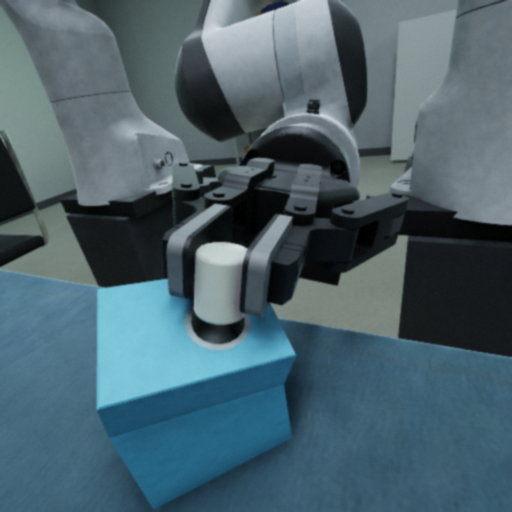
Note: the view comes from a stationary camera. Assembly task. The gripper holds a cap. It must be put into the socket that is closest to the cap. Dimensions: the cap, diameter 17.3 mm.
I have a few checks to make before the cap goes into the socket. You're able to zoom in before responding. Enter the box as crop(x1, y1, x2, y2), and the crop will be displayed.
crop(100, 260, 240, 400)
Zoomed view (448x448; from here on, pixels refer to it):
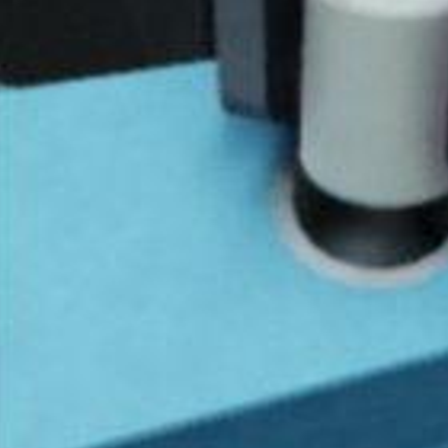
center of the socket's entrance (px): (378,194)
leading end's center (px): (385,162)
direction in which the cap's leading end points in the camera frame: [-0.10, 0.92, 0.37]
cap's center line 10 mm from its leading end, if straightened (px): (393,98)
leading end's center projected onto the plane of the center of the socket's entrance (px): (382,192)
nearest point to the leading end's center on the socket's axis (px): (382,165)

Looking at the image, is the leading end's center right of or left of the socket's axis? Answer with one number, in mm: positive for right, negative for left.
0.3

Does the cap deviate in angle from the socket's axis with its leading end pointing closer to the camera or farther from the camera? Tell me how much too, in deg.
19° closer

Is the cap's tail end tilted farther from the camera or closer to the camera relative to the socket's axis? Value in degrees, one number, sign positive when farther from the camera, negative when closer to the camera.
19

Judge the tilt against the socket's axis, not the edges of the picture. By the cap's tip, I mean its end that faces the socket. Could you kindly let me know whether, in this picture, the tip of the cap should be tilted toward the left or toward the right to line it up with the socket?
The tip should be tilted toward the left.

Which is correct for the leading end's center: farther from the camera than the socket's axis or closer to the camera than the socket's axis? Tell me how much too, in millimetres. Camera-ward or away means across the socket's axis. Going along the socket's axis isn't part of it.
0.3 mm farther

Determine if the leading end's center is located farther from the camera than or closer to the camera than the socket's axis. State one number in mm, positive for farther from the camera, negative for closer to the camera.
0.3
